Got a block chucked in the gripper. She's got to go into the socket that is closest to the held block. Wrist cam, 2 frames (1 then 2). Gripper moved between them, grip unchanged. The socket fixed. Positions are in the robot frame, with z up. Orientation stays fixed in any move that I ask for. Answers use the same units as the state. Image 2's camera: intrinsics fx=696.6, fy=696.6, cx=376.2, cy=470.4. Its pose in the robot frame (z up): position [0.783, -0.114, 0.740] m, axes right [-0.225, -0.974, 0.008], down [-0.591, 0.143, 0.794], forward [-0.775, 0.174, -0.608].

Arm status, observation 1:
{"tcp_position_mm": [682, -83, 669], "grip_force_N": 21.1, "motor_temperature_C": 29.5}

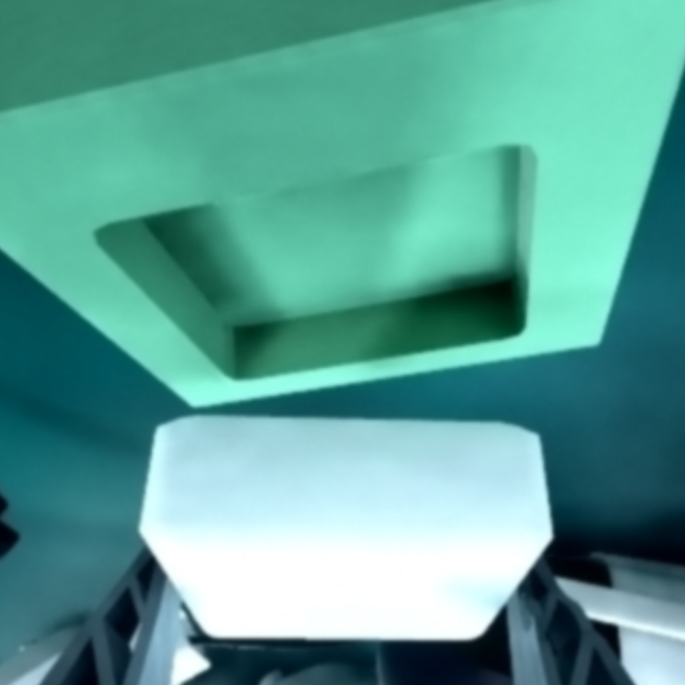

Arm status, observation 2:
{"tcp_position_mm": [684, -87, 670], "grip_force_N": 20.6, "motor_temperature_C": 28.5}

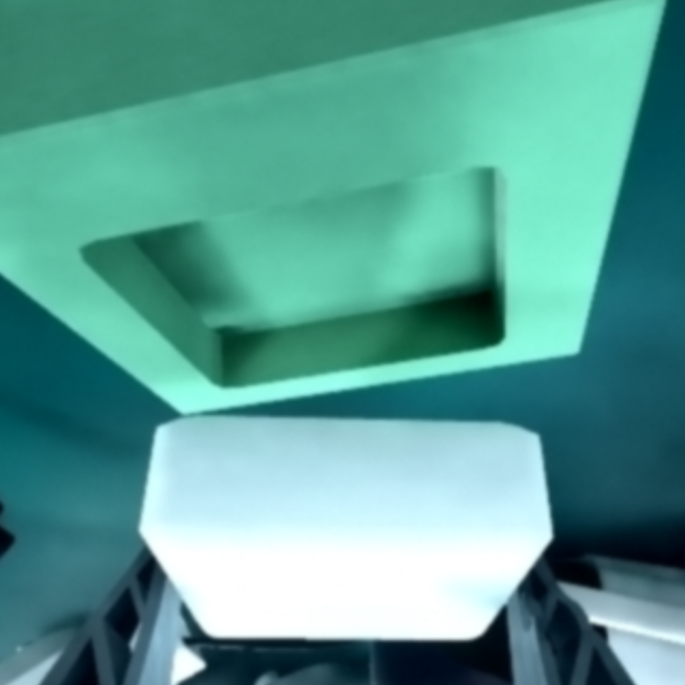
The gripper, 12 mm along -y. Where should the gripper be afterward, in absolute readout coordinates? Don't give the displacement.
[684, -99, 670]
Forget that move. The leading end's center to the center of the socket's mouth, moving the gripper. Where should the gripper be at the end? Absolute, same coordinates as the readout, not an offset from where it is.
[709, -89, 649]
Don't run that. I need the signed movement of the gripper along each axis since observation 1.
[2, -4, 1]
